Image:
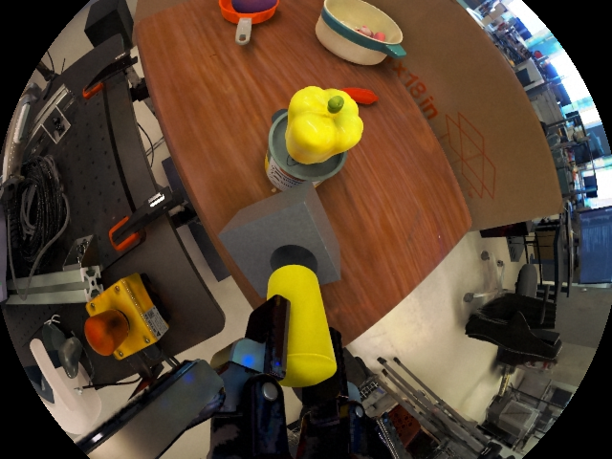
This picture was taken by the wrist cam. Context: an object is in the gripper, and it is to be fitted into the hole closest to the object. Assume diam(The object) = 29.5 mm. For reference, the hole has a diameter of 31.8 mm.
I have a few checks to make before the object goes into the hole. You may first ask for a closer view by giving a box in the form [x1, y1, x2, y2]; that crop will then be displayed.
[170, 180, 380, 390]
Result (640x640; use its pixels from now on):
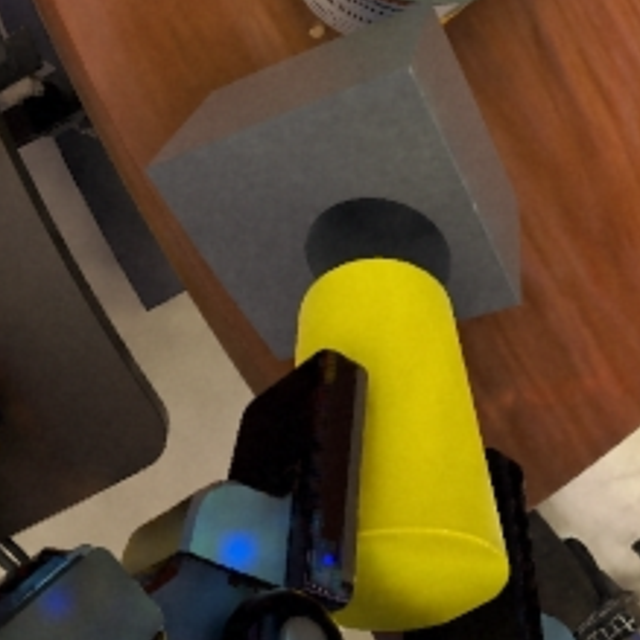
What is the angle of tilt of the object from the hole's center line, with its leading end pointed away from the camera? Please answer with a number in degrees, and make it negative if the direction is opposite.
7
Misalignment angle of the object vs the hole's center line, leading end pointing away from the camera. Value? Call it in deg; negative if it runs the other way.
7
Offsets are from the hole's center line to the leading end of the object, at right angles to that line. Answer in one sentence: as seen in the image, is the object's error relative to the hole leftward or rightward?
Its error is rightward.
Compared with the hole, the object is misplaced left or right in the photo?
Right
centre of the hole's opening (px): (377, 259)
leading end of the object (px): (375, 319)
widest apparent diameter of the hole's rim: 148 px
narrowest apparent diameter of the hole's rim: 112 px
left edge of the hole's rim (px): (305, 241)
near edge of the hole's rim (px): (391, 200)
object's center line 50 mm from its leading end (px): (392, 539)
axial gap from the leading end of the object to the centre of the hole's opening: 18 mm
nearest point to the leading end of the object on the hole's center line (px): (362, 316)
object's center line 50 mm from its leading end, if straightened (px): (323, 550)
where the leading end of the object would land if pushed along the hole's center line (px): (388, 262)
